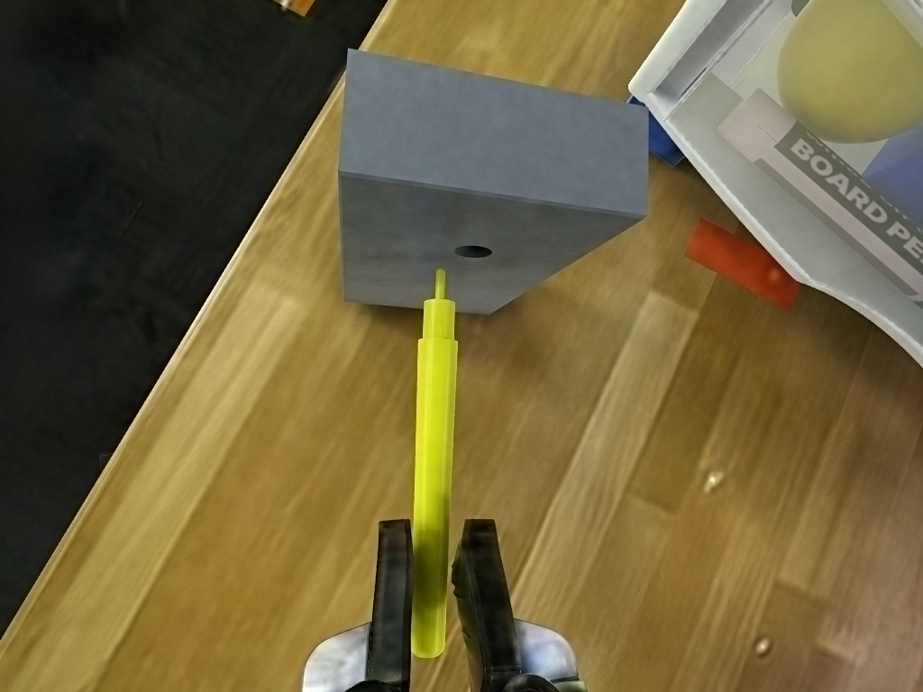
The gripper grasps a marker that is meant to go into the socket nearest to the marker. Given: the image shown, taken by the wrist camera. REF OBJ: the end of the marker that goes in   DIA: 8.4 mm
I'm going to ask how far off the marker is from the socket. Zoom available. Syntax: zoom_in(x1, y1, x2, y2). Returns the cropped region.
zoom_in(320, 200, 490, 370)
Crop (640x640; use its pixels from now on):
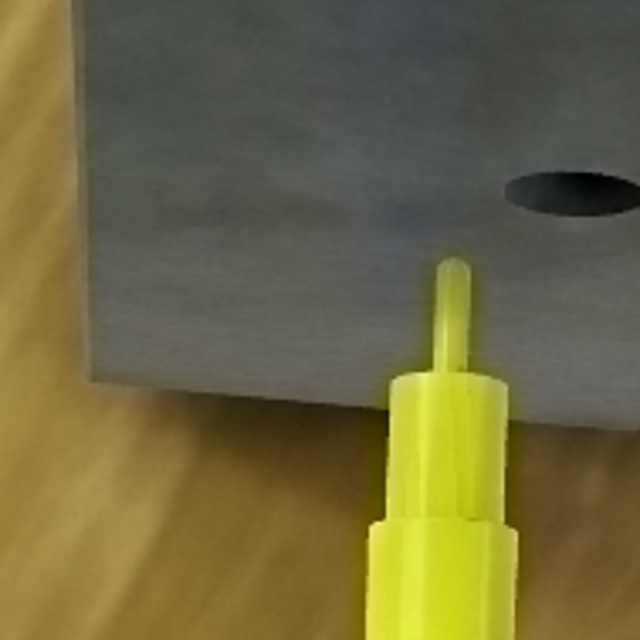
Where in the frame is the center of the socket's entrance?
(574, 194)
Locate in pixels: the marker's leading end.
(454, 258)
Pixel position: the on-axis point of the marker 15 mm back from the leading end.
(447, 457)
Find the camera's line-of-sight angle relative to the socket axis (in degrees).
72
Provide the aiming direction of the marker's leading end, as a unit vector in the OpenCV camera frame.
[0.03, -0.99, 0.15]
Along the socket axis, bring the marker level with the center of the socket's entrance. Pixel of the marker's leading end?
(457, 196)
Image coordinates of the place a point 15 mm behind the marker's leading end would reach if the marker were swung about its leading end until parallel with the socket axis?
(443, 458)
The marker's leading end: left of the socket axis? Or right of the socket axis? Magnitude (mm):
8.6 mm left
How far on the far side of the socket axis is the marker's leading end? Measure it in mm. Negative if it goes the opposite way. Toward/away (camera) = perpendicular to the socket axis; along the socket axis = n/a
1.9
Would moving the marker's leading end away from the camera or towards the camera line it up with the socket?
towards
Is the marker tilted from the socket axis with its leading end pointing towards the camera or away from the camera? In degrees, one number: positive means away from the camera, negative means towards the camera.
2
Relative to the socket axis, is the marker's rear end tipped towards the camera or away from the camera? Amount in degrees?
2 degrees towards
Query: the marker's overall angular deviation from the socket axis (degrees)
2
